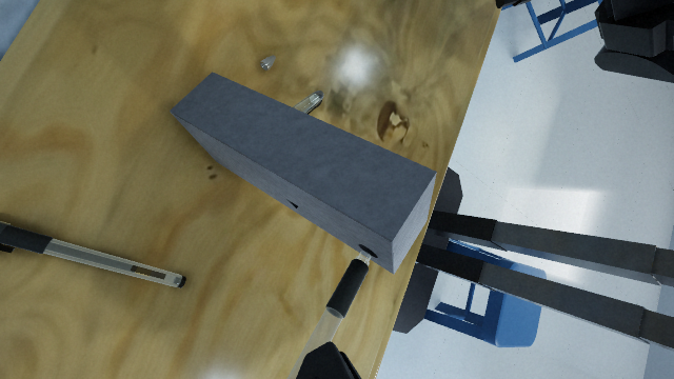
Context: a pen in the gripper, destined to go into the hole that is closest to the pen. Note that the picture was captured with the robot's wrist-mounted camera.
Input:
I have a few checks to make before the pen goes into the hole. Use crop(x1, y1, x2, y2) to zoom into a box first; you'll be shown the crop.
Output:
crop(290, 220, 400, 330)
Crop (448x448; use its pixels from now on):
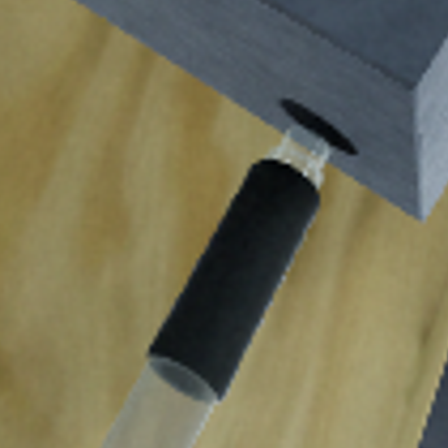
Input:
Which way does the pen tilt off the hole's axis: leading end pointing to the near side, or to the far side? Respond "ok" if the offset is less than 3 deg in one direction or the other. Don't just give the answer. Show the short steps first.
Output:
If it were straight, the pen would be seen about 79° from end-on
It's seen about 62° from end-on
Its rear end leans 79 - 62 = 17° to the near side, so its leading end points to the far side
Answer: Far side
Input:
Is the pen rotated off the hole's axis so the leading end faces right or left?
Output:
Left
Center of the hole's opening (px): (317, 126)
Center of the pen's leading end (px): (308, 141)
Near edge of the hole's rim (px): (322, 118)
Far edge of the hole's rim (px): (312, 134)
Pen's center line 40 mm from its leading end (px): (170, 401)
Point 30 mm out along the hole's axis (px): (191, 319)
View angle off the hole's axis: 78 deg
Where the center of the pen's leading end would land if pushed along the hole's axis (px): (313, 134)
